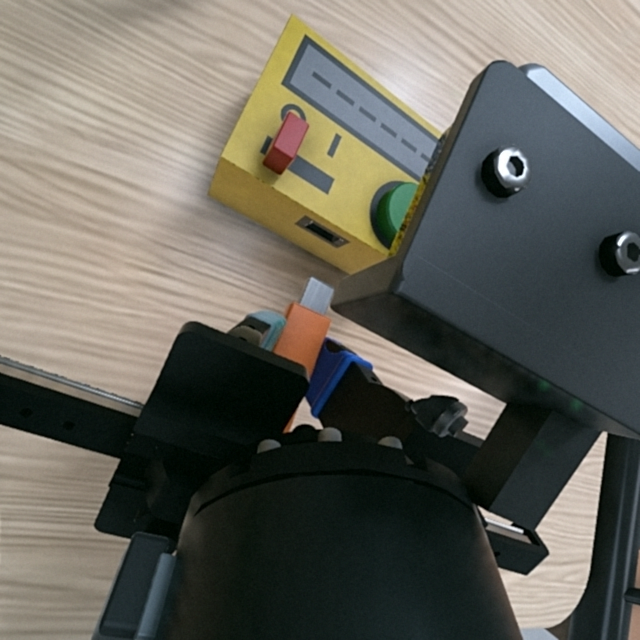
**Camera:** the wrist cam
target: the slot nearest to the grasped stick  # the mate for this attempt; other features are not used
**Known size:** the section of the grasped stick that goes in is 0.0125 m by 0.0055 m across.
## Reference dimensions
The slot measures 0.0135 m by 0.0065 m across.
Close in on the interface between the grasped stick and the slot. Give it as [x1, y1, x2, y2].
[260, 210, 450, 400]
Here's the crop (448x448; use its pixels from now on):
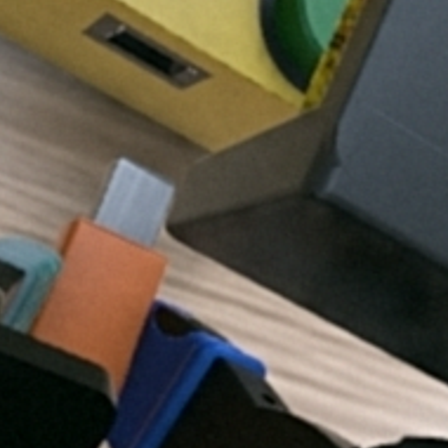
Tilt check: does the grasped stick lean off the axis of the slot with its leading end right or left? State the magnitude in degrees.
1° left
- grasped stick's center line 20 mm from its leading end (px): (106, 267)
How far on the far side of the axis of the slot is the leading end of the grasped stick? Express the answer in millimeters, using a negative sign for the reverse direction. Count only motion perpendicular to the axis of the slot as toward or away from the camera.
-1.2
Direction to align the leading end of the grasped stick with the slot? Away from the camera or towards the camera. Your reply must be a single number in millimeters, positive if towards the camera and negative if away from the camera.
-1.2
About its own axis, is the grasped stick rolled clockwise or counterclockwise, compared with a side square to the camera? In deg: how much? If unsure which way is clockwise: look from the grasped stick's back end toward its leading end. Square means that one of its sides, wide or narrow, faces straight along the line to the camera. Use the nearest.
16° clockwise
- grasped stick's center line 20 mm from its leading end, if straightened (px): (104, 266)
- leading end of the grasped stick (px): (144, 170)
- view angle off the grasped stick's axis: 74°
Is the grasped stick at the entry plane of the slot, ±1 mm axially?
no
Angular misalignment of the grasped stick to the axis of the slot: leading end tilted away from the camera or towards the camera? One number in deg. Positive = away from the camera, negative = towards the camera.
1
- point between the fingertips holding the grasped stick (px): (76, 302)
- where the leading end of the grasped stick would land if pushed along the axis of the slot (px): (186, 68)
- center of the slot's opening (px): (146, 53)
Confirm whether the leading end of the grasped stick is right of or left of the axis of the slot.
right
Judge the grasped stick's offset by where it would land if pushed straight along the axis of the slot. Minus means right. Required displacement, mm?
8.3 mm
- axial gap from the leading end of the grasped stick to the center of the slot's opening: 21.9 mm
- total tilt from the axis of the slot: 1°
